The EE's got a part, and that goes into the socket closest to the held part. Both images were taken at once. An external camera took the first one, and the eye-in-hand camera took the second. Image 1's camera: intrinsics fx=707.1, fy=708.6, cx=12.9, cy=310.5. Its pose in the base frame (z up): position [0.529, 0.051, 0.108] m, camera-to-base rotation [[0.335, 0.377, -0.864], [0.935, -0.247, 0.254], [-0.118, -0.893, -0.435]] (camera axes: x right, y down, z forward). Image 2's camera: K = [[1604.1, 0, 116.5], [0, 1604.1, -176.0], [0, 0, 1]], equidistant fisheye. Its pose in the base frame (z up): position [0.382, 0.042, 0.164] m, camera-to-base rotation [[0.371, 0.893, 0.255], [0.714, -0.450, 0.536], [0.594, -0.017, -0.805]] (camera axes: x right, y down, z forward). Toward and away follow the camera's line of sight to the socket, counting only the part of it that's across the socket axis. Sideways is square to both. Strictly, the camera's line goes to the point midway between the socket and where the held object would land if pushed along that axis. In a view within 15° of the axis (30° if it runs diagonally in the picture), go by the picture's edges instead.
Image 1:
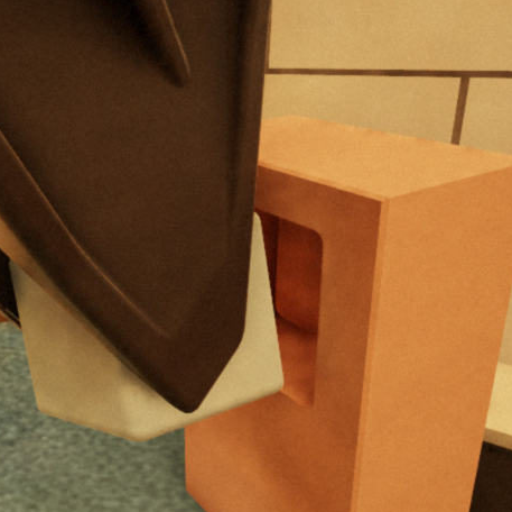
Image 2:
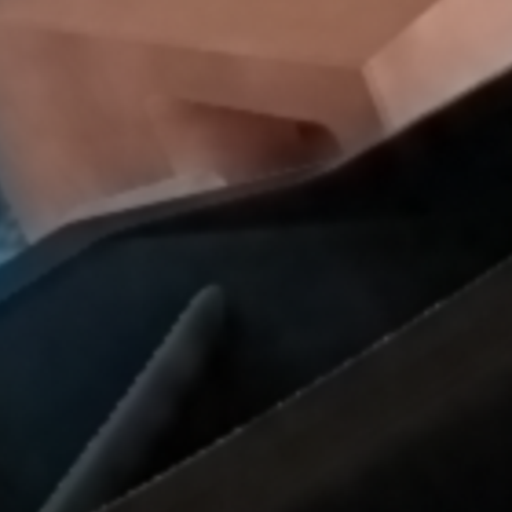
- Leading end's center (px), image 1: [210, 300]
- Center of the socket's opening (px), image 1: [252, 292]
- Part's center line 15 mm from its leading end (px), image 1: [122, 322]
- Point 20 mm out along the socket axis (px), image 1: [125, 328]
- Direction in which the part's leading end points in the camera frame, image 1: [0.88, -0.20, 0.42]
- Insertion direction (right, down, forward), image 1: [0.93, -0.25, 0.25]
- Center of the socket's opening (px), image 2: [282, 233]
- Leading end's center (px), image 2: [234, 281]
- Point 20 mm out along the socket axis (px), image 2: [117, 372]
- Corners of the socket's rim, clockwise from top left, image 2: [137, 91], [332, 123], [433, 378], [241, 320]
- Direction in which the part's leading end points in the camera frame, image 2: [0.58, -0.57, 0.58]
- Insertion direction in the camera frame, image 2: [0.71, -0.45, 0.54]
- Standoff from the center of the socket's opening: 0.0068 m
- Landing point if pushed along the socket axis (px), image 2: [288, 235]
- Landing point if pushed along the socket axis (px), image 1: [252, 288]
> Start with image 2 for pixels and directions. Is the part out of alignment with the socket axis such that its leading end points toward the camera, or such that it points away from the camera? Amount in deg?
0.2 deg away
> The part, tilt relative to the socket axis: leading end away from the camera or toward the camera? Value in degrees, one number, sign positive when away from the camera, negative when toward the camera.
0.2
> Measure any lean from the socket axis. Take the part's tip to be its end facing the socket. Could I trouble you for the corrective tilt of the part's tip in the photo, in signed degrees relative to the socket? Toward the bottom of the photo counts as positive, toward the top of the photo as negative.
+10.5°
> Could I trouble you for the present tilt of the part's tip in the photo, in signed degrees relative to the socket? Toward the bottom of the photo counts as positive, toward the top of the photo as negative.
-10.5°
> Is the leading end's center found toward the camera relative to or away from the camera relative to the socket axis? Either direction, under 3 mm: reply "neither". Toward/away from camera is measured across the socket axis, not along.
neither
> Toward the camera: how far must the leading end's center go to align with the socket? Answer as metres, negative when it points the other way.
-0.0006
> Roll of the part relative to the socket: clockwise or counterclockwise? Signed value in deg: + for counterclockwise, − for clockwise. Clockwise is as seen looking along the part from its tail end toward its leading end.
18.7
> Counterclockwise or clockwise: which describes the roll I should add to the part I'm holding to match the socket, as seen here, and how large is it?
Clockwise, 18.7°.
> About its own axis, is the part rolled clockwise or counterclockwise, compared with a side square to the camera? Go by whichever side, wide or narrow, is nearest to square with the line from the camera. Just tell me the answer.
Clockwise
